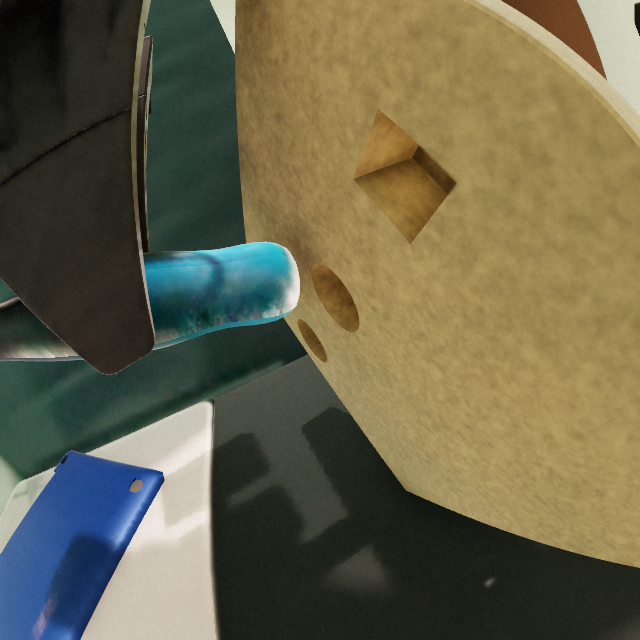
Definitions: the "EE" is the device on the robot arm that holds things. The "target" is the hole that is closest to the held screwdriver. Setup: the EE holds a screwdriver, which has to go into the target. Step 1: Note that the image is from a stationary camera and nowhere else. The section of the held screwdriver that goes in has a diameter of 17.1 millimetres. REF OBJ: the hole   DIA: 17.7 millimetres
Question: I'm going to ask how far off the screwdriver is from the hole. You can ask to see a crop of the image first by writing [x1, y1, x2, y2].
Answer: [70, 60, 430, 420]
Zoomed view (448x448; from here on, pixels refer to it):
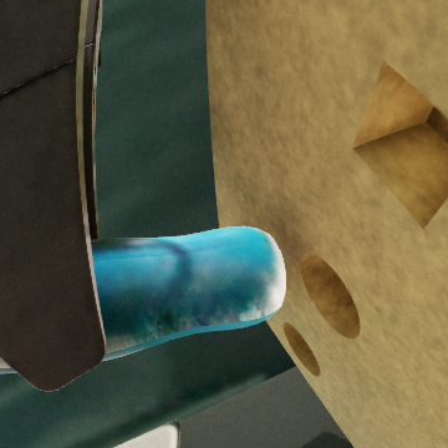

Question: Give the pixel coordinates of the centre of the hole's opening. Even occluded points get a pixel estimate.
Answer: [328, 297]

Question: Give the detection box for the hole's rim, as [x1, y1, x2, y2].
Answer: [300, 253, 360, 339]

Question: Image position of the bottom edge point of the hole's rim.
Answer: [352, 339]

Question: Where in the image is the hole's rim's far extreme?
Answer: [313, 303]

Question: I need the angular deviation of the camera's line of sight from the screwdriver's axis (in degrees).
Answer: 68

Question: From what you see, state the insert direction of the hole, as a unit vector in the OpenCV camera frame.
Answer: [0.81, -0.51, 0.30]

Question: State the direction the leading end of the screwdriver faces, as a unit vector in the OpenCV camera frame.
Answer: [0.88, -0.18, 0.44]

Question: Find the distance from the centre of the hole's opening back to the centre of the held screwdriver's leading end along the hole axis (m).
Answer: 0.0065

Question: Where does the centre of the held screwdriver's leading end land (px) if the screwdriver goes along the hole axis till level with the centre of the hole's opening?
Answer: [304, 255]

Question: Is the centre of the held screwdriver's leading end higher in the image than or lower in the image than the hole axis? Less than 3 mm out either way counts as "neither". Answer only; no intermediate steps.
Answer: Higher

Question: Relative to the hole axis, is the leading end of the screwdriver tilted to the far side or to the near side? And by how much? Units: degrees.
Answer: 9 degrees to the far side

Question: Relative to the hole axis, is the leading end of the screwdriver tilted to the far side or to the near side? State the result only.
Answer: Far side

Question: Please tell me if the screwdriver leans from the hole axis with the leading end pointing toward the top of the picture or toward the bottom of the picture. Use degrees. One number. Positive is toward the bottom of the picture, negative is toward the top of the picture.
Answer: 20

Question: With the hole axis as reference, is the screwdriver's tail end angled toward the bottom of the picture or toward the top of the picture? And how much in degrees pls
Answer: 20 degrees up
